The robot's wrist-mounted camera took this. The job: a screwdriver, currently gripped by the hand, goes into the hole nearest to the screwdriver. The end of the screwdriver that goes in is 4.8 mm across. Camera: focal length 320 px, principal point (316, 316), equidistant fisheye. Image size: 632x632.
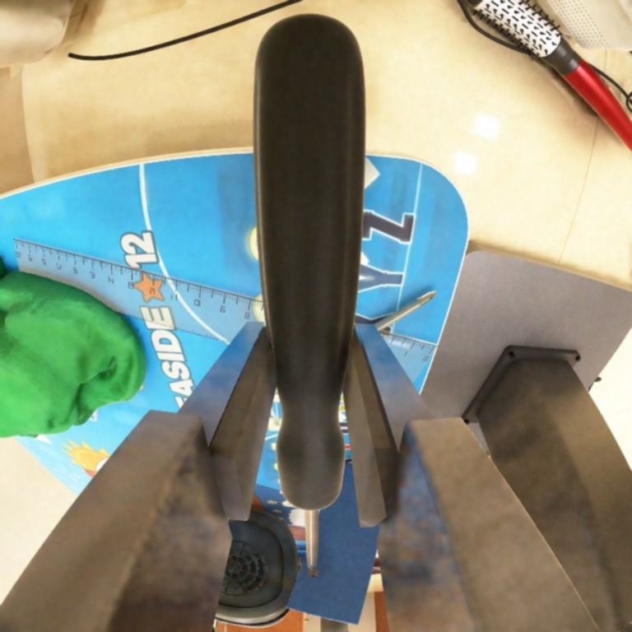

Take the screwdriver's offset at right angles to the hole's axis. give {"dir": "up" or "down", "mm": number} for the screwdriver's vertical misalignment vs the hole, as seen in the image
{"dir": "down", "mm": 2}
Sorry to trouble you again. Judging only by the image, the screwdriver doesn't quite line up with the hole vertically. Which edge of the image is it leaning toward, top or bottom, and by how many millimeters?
Bottom, 2 mm
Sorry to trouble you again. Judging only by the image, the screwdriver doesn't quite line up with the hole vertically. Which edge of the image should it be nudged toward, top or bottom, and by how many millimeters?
Top, 2 mm
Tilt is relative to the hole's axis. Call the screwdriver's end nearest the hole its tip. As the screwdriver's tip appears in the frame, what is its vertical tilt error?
Tip tilted down
